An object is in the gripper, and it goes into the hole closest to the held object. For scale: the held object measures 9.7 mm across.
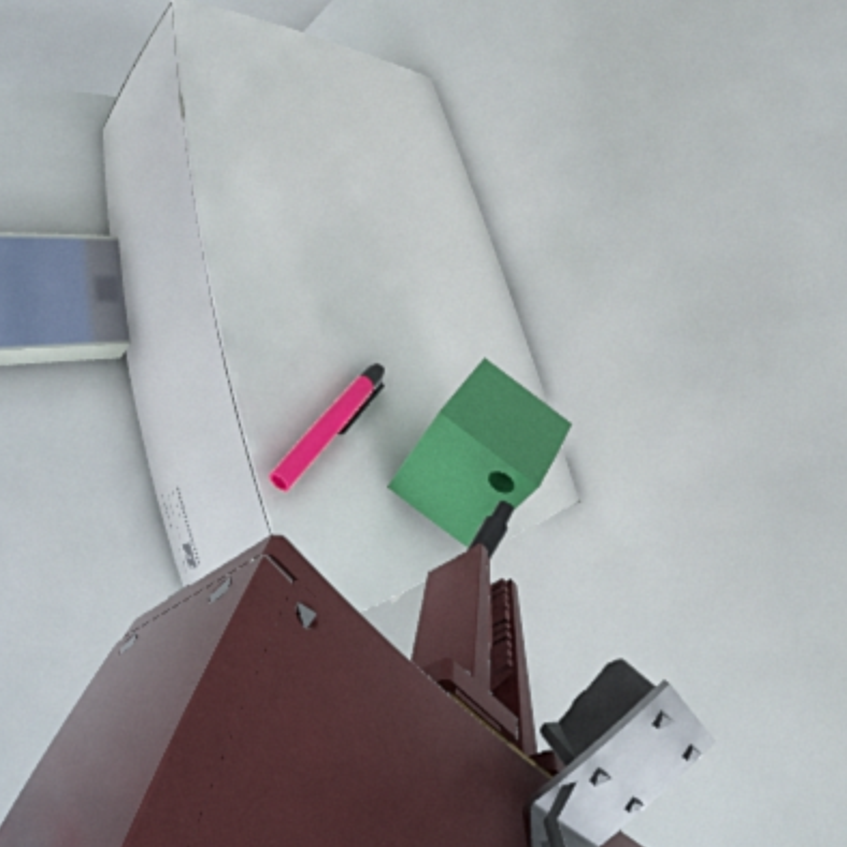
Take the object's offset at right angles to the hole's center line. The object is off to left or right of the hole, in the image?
Right
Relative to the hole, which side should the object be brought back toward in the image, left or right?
Left
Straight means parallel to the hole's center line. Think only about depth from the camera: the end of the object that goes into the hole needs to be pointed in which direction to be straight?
Away from the camera
